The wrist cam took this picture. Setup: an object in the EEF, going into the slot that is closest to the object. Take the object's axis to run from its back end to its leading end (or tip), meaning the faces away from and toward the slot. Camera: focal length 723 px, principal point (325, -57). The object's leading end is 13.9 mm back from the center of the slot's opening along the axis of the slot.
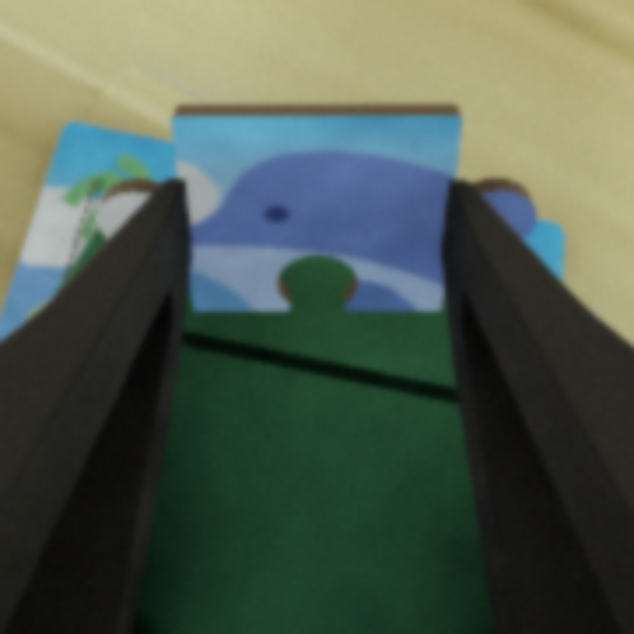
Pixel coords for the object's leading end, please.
(317, 304)
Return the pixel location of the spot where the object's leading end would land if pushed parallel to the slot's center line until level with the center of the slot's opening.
(301, 378)
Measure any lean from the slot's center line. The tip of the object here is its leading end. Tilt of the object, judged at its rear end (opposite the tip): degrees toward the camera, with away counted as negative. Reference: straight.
17°
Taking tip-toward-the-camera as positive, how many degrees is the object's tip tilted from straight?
-17 degrees
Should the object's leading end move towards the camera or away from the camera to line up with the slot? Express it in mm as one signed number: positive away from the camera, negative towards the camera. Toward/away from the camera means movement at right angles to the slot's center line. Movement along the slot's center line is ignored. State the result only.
3.3
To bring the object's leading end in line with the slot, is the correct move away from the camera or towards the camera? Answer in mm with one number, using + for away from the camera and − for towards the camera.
3.3
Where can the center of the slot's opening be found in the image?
(302, 363)
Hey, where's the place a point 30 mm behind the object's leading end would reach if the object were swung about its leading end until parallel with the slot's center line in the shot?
(355, 133)
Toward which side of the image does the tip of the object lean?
Right
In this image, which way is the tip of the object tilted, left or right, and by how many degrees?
Right, 8 degrees
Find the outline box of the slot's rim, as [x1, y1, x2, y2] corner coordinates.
[109, 316, 495, 411]
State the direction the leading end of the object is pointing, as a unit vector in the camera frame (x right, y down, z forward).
[0.00, 0.90, 0.44]
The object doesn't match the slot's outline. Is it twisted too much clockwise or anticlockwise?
anticlockwise
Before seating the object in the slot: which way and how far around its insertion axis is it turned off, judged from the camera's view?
counterclockwise 5°
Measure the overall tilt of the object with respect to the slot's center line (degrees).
19 degrees
